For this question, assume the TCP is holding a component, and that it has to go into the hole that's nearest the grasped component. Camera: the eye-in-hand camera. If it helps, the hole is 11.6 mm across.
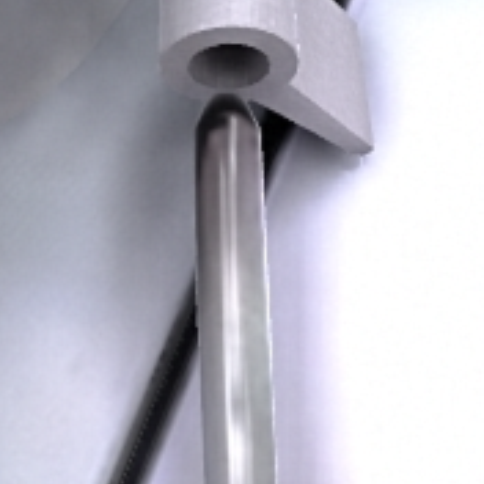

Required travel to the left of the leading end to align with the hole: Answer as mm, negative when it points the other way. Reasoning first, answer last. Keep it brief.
Leading end at (225, 102), hole at (229, 67)
Gap along the axis ≈ 3.2 mm
Pushed straight in, it lands at (225, 83)
Its miss has a component of 4.8 px to the left
Scale that way ≈ 7.02 px/mm
Offset = 4.8 / 7.02 = 0.7 mm
Final answer: -0.7

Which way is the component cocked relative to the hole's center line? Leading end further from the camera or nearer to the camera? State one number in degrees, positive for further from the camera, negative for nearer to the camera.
-4

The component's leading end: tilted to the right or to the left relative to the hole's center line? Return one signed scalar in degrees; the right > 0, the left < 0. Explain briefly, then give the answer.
Leading end at (225, 102)
50 mm back along its center line: (239, 457)
If it were straight, that would be at (240, 456)
The difference has a component of 1.0 px to the left
At about 7.88 px/mm, that's 1.0 / 7.88 = 0.1 mm
Its back end leans asin(0.1 / 50) = 0° that way
Final answer: 0

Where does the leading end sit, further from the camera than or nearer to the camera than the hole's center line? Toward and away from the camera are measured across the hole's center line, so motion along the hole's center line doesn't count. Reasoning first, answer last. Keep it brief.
Leading end at (225, 102), hole at (229, 67)
Gap along the axis ≈ 3.2 mm
Pushed straight in, it lands at (225, 83)
Its miss has a component of 16.0 px further from the camera
Scale that way ≈ 3.79 px/mm
Offset = 16.0 / 3.79 = 4.2 mm
Final answer: further

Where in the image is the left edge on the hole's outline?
(187, 69)

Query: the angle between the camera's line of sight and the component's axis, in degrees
63°

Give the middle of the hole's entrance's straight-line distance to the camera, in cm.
10.6 cm

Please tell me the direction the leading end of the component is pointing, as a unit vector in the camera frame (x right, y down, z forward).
[-0.05, -0.99, 0.12]

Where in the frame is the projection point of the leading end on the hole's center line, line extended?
(229, 86)
